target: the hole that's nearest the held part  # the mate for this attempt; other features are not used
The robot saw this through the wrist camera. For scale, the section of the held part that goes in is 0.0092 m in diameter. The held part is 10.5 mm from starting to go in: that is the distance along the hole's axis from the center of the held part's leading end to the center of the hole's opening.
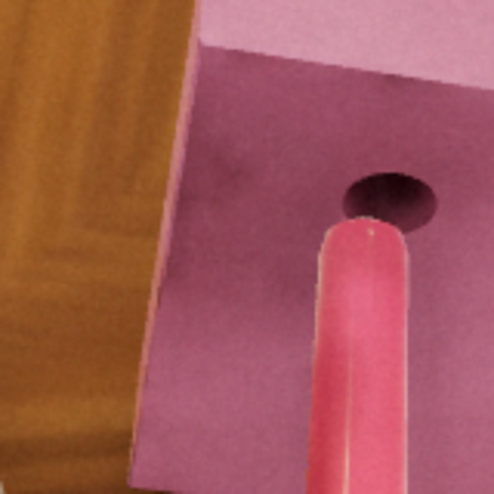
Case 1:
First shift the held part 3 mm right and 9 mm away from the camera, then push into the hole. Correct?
Not yet. Tilt the held part's back end 10.7 deg towards the camera, pivoting on its leading end. Then make that move, and slide it straight in.
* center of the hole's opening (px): (389, 204)
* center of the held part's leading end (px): (364, 228)
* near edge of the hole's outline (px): (390, 172)
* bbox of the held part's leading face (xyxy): [324, 209, 404, 247]
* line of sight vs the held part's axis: 61.7 deg
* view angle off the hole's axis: 50.2 deg
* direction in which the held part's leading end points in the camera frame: [0.04, -0.96, 0.27]
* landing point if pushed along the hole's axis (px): (367, 148)
